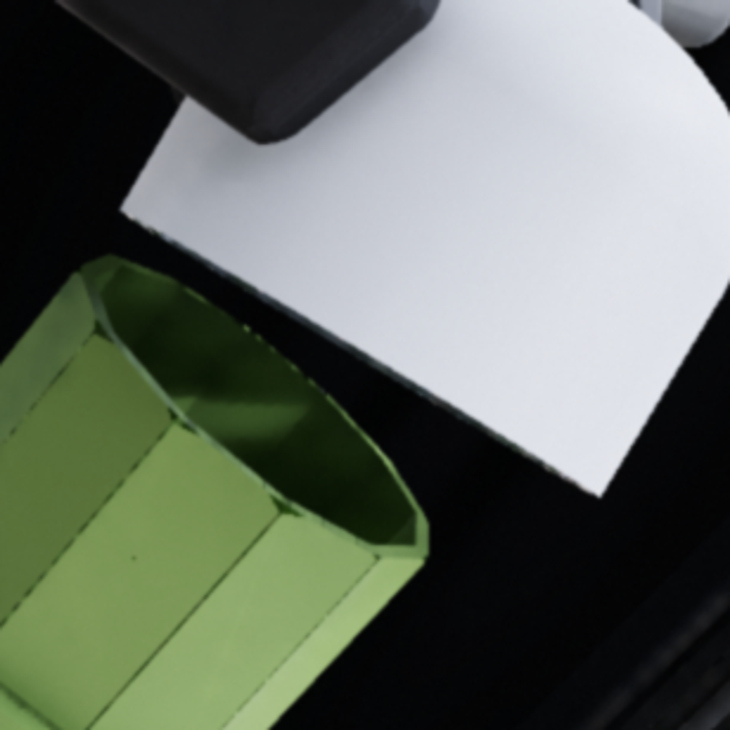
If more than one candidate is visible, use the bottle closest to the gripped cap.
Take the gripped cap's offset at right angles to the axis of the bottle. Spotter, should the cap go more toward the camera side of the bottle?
No

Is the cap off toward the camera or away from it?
toward

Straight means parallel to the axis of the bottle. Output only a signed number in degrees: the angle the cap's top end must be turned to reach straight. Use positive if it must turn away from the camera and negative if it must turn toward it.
-11

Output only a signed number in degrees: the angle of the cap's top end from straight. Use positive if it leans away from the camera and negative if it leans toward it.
11

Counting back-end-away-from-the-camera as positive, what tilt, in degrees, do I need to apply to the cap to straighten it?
-11 degrees

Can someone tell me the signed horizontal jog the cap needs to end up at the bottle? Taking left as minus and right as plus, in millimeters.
-3 mm

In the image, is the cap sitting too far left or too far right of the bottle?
Right

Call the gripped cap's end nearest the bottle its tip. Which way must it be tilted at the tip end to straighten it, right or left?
left

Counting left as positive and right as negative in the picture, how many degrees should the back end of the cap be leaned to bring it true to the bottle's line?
-11°

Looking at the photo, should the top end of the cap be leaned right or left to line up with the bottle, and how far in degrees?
Right, 11°
